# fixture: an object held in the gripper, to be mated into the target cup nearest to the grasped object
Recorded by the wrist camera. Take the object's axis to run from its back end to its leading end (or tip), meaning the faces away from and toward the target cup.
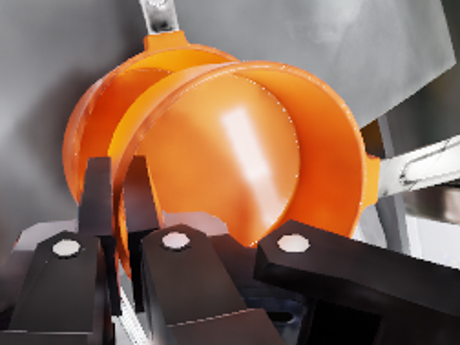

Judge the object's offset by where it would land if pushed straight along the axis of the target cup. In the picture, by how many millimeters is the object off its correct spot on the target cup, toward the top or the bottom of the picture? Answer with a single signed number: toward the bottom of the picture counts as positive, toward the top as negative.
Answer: +1 mm
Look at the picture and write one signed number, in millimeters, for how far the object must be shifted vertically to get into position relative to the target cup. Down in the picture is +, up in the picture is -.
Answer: -1 mm
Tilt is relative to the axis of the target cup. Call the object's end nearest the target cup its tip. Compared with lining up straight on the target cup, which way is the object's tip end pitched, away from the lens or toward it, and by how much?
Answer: Away from the lens, 6°
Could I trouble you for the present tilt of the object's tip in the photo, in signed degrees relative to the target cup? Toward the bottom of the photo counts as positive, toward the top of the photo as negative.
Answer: -10°
